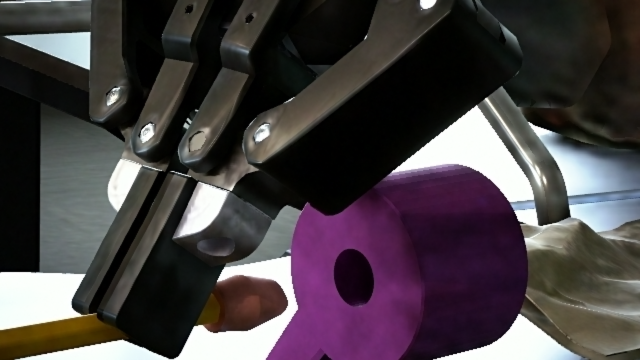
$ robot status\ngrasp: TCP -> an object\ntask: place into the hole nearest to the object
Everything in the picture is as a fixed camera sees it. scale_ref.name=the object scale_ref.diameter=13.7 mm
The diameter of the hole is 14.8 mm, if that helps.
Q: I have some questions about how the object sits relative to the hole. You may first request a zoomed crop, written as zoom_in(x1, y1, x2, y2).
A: zoom_in(110, 60, 410, 360)
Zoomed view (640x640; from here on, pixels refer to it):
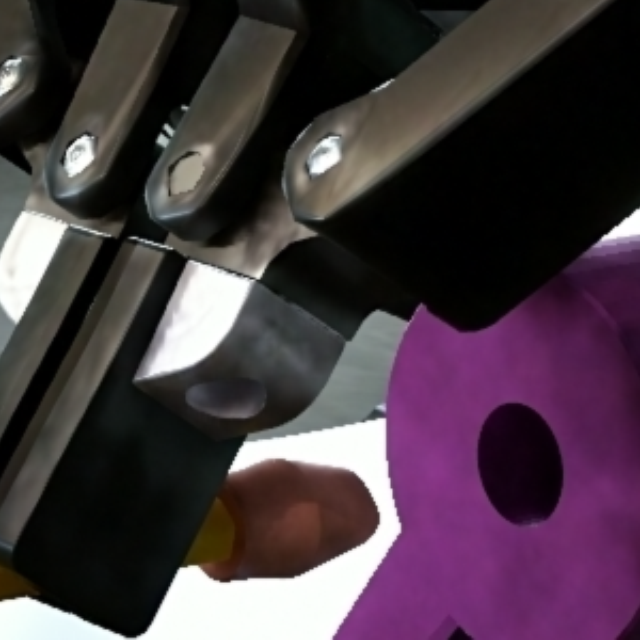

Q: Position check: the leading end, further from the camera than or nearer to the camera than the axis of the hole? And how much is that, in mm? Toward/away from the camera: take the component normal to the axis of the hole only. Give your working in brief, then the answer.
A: Leading end at [366, 502], hole at [519, 464]
Gap along the axis ≈ 25.1 mm
Pushed straight in, it lands at [528, 469]
Its miss has a component of 8.0 px nearer to the camera
Scale that way ≈ 5.66 px/mm
Offset = 8.0 / 5.66 = 1.4 mm
Answer: nearer, 1.4 mm

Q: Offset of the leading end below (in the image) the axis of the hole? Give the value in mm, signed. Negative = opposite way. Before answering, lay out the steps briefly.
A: Leading end at [366, 502], hole at [519, 464]
Gap along the axis ≈ 25.1 mm
Pushed straight in, it lands at [528, 469]
Its miss has a component of 6.4 px toward the bottom of the picture
Scale that way ≈ 8.54 px/mm
Offset = 6.4 / 8.54 = 0.7 mm
Answer: 0.7

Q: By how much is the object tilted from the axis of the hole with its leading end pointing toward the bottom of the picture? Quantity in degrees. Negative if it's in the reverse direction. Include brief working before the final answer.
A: Leading end at [366, 502]
20 mm back along its center line: [229, 527]
If it were straight, that would be at [229, 531]
The difference has a component of 3.8 px toward the top of the picture
At about 9.09 px/mm, that's 3.8 / 9.09 = 0.4 mm
Its rear end leans asin(0.4 / 20) = 1° that way, so its leading end points toward the bottom of the picture
Answer: 1

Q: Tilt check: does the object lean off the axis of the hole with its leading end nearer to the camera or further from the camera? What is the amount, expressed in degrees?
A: 0°

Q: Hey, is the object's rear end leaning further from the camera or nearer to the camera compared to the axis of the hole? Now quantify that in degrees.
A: 0°
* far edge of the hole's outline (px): [479, 473]
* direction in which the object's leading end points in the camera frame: [0.74, -0.10, 0.66]
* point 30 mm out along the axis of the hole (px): [324, 504]
